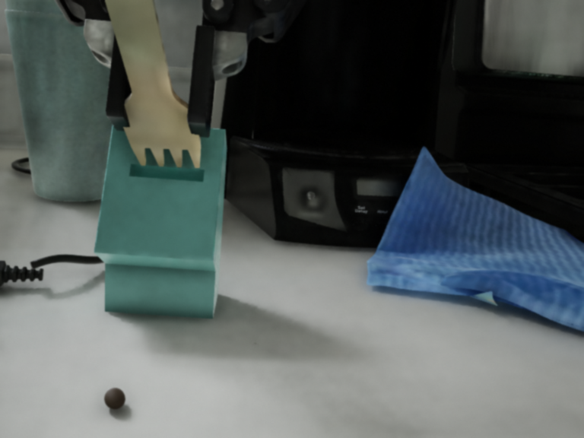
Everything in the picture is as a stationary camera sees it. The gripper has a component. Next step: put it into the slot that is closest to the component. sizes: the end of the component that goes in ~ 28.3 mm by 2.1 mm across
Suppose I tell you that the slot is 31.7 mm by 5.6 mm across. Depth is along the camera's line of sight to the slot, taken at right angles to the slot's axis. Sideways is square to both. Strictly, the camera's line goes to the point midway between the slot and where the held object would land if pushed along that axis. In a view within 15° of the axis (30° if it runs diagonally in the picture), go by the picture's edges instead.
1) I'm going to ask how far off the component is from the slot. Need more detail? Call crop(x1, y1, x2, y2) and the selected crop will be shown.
crop(30, 0, 290, 260)
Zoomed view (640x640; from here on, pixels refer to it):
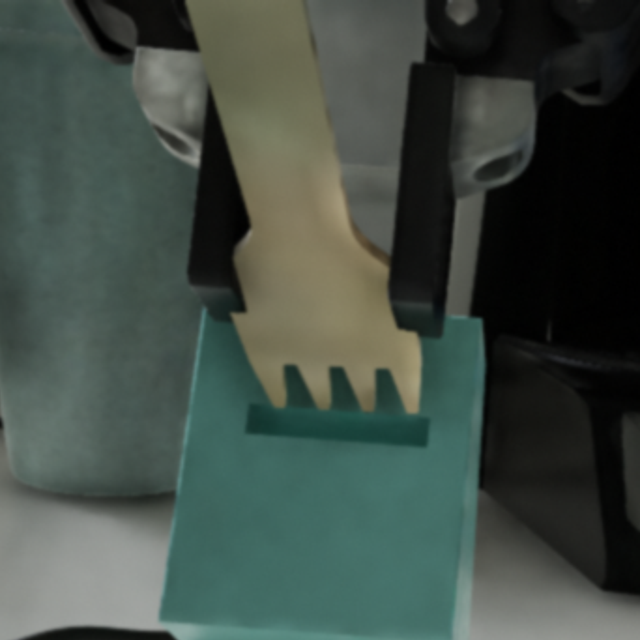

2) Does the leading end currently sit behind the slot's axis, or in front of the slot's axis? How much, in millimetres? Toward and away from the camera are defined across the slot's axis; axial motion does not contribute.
Behind, 1.2 mm

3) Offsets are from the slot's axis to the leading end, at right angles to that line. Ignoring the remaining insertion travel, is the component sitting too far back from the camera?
Yes.

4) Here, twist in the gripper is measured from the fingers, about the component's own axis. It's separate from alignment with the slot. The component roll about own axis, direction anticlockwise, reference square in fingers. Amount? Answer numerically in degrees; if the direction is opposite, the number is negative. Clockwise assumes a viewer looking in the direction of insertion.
1

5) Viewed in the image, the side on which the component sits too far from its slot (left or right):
Right

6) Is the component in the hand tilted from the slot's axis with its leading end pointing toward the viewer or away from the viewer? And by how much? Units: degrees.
Toward, 11°

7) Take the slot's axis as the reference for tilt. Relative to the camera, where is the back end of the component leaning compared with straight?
Away from the camera

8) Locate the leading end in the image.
[346, 405]

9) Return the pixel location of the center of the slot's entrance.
[338, 425]

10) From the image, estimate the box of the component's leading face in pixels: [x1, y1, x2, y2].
[273, 396, 420, 413]

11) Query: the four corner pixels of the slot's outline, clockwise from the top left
[248, 403], [430, 417], [427, 447], [244, 433]

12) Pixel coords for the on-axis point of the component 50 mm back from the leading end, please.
[302, 225]

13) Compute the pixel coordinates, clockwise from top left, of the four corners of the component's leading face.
[274, 396], [420, 403], [419, 413], [273, 407]

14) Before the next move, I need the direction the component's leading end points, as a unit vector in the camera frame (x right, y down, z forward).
[-0.04, 0.44, 0.90]

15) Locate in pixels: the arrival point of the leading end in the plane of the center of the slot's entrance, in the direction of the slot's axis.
[350, 415]

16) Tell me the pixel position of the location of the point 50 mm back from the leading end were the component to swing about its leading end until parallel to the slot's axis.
[307, 282]
